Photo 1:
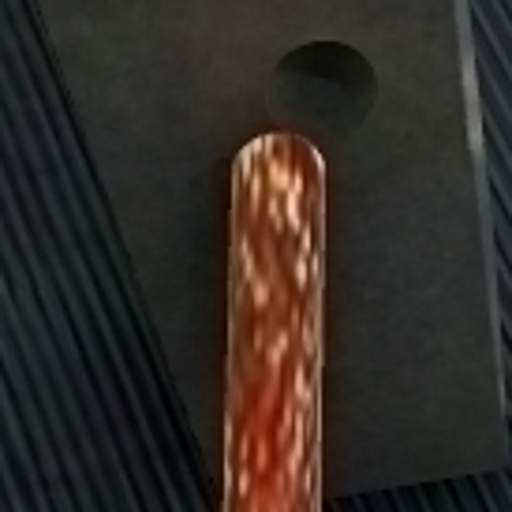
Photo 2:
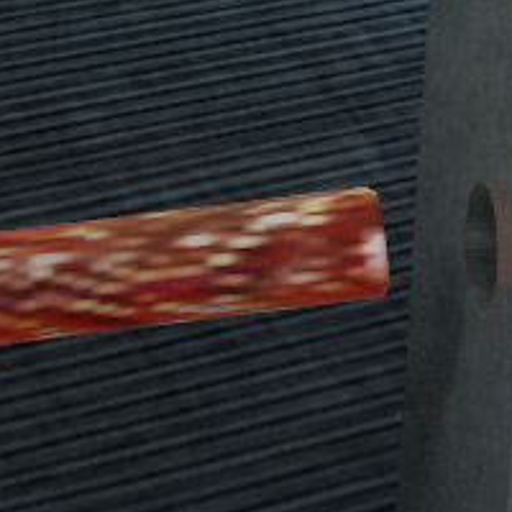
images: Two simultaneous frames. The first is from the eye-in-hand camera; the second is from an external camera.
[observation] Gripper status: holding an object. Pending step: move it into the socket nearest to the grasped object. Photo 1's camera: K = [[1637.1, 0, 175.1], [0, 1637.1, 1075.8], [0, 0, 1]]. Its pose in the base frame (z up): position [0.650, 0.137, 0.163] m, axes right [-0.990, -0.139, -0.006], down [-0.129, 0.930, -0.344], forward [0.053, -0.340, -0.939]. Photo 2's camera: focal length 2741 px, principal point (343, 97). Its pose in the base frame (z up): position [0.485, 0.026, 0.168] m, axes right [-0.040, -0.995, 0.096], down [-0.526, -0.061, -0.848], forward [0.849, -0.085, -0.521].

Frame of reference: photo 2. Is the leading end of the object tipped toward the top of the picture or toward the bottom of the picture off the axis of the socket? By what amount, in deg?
6° up

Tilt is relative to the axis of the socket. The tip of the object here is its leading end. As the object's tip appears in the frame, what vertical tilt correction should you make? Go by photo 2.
Tip tilted down

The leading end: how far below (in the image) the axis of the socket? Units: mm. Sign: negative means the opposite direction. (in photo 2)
-0.7

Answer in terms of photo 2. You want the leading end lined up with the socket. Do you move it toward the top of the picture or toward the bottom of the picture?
Down

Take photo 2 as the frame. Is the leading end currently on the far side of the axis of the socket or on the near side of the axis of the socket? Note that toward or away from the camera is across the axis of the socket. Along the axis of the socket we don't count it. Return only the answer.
Far side

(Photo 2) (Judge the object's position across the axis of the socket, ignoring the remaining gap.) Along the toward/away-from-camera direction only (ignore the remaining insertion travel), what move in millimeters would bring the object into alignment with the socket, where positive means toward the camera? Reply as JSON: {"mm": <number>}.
{"mm": 4.4}

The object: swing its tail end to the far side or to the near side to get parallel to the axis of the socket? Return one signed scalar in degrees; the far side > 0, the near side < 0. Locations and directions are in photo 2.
-5
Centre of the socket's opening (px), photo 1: (321, 92)
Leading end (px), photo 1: (278, 166)
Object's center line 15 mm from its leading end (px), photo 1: (275, 306)
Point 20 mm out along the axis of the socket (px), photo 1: (324, 256)
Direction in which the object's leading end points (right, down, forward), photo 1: [0.03, -0.98, 0.21]
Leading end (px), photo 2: (379, 241)
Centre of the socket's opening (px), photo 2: (481, 249)
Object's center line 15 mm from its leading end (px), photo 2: (187, 265)
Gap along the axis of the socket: 7.0 mm
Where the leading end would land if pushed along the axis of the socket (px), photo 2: (467, 240)
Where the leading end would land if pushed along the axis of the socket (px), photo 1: (277, 111)
